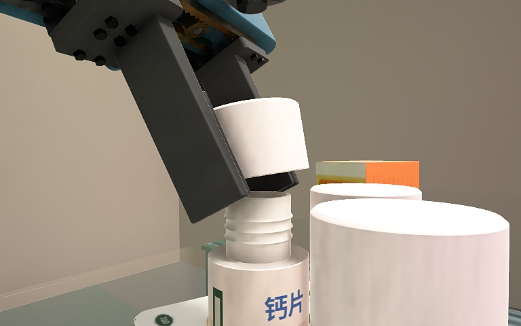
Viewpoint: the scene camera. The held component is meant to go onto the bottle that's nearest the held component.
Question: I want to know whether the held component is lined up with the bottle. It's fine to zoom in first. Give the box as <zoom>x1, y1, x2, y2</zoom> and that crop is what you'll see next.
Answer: <zoom>180, 80, 320, 220</zoom>
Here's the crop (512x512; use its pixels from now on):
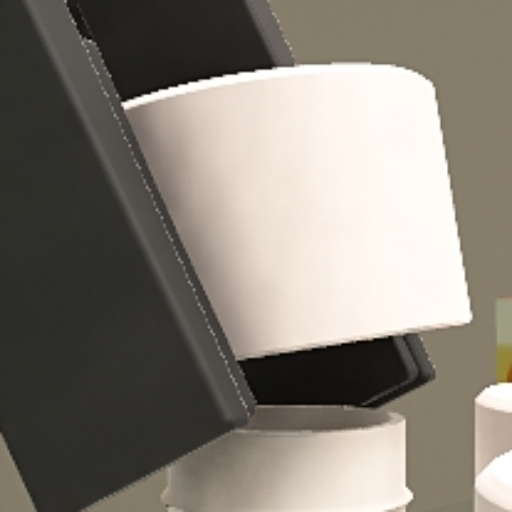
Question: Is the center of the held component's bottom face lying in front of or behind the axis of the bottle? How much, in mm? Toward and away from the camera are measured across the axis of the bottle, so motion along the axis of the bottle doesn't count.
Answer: Unclear from this view: probably between 2.0 mm in front and 8.0 mm behind. I'd look again from closer, or from another side.
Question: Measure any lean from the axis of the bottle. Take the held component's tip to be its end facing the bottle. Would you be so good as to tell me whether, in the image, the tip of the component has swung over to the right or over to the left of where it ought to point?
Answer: It has swung 9° over to the right.
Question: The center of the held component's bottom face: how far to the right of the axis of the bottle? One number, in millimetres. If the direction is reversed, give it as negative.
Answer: +0.4
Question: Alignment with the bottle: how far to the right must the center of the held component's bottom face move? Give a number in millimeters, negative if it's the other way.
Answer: -0.4
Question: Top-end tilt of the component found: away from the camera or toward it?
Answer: The top end is tilted 4° away from the camera.
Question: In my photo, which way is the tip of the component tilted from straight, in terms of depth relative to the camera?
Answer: Toward the camera
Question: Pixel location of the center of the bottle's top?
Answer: (286, 417)
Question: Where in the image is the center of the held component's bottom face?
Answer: (289, 351)
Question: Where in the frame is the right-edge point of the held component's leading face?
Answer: (469, 322)
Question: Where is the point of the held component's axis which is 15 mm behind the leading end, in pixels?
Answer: (268, 216)
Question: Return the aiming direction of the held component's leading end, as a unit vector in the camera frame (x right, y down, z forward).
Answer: [0.16, 0.99, -0.04]
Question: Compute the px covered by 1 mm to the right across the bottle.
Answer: 9.1
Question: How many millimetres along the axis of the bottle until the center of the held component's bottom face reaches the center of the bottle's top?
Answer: 7.2 mm
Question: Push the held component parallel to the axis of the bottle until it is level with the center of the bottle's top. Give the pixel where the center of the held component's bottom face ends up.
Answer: (289, 417)
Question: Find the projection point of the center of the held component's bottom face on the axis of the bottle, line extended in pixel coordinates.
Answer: (285, 351)
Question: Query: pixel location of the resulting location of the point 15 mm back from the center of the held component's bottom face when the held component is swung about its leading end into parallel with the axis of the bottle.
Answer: (288, 214)
